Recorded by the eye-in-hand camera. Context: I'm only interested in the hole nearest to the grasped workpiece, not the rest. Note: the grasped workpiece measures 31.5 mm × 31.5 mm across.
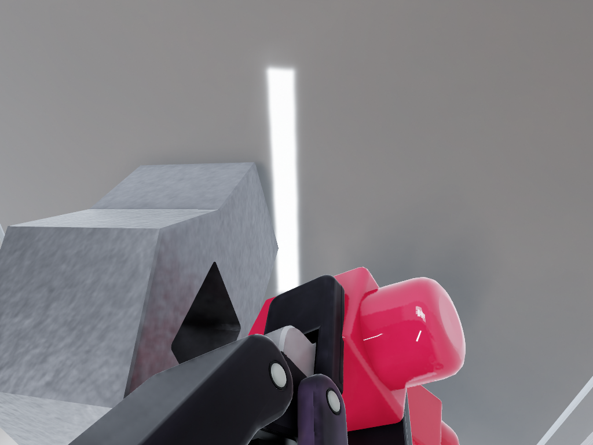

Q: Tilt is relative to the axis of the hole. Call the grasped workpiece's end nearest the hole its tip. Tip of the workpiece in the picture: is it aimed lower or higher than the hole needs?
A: lower
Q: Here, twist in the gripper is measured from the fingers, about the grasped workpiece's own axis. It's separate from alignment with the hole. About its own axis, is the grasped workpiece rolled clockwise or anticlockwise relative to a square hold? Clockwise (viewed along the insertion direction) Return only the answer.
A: clockwise
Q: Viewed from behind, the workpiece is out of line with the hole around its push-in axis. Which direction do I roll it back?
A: Counterclockwise
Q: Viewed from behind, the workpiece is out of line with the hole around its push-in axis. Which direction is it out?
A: Clockwise
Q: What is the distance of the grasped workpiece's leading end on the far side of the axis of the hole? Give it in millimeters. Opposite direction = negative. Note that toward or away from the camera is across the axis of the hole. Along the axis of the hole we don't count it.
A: 4.0
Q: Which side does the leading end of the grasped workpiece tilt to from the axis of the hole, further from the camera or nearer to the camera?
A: further
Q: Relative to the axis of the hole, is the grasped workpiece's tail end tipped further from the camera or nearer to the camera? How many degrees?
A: nearer, 19°
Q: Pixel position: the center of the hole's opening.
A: [210, 336]
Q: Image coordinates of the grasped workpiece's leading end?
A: [277, 367]
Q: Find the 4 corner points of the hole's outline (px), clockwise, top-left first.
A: [214, 259], [241, 327], [206, 414], [169, 347]
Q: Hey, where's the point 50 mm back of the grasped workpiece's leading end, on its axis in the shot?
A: [426, 327]
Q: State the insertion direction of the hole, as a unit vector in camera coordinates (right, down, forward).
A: [-0.95, -0.01, 0.30]
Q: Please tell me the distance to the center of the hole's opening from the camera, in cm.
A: 16.8 cm
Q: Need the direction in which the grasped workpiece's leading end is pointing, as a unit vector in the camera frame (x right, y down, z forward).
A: [-0.81, 0.35, 0.48]
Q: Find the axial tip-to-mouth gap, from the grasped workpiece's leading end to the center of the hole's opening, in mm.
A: 22.3 mm
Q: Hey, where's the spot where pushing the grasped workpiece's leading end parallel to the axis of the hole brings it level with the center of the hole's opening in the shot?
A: [213, 360]
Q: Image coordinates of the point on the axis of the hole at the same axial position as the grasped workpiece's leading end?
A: [275, 341]
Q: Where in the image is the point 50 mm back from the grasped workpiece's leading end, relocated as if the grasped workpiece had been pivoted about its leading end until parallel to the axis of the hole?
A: [444, 384]
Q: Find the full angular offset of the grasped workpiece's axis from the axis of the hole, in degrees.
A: 25°
